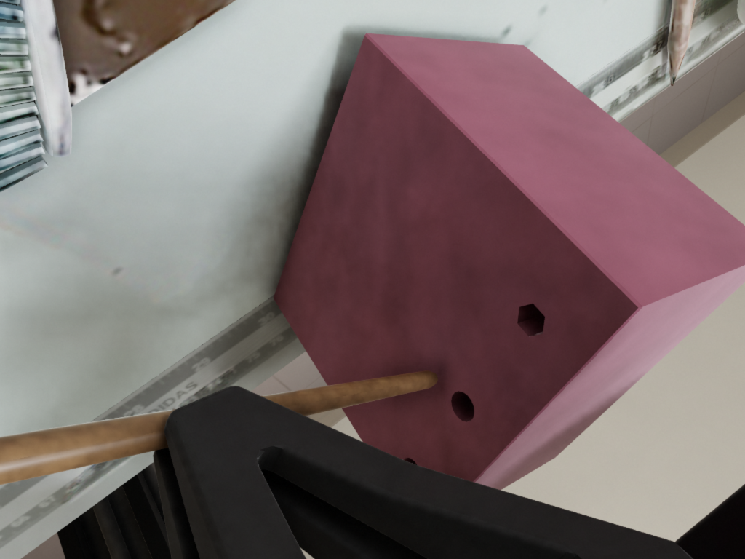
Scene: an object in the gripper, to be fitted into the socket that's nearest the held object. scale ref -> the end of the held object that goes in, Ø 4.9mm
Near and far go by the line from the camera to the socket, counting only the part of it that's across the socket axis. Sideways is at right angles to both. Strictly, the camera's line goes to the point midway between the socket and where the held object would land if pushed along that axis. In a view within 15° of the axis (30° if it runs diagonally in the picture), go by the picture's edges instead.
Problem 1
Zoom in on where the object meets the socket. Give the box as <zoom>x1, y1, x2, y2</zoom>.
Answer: <zoom>340, 270, 530, 460</zoom>
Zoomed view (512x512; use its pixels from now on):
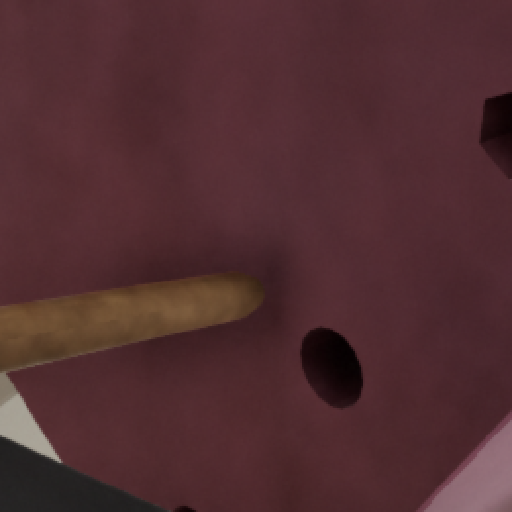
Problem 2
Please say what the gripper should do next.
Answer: Swing the object's back end 7° toward the bottom of the picture and 7° to the far side, pivoting on its leading end. Move the object 0.8 cm toward the bottom of the picture and 0.3 cm to the near side. Then push it straight in.
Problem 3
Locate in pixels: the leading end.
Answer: [253, 291]
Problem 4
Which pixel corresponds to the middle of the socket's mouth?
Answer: [331, 367]
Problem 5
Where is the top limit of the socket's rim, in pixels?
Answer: [314, 327]
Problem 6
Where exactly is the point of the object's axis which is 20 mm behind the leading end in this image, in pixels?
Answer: [72, 325]
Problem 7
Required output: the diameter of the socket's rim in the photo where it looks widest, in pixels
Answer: 86 px
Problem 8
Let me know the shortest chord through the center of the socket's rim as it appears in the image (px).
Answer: 55 px
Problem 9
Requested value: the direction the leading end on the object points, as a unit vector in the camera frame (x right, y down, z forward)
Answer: [0.76, -0.02, 0.65]
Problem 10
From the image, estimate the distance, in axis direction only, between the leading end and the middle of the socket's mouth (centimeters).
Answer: 0.2 cm
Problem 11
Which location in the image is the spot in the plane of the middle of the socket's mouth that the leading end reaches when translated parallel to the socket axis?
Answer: [267, 285]
